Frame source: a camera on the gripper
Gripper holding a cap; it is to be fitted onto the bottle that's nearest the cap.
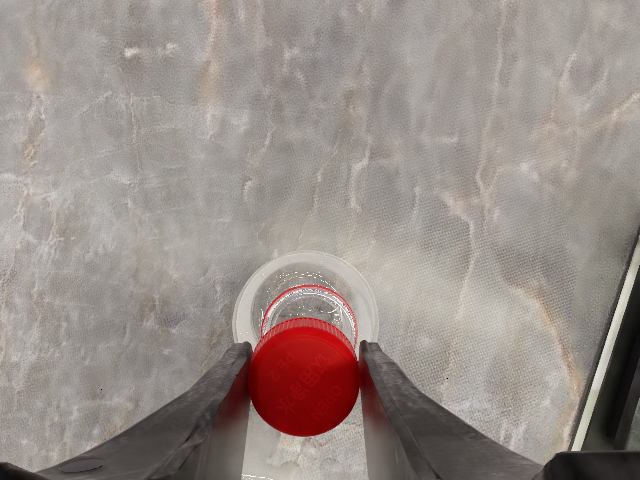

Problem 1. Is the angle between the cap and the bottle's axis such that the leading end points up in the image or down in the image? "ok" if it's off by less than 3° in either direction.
up

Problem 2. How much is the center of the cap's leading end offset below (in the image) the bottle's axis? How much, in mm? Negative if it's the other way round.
8.8
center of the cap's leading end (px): (304, 370)
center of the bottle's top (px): (310, 336)
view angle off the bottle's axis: 4°

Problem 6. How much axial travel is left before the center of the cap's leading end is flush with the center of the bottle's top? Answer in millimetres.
Unclear when looking along the axis: probably 0 to 16 mm. A side view would settle it.
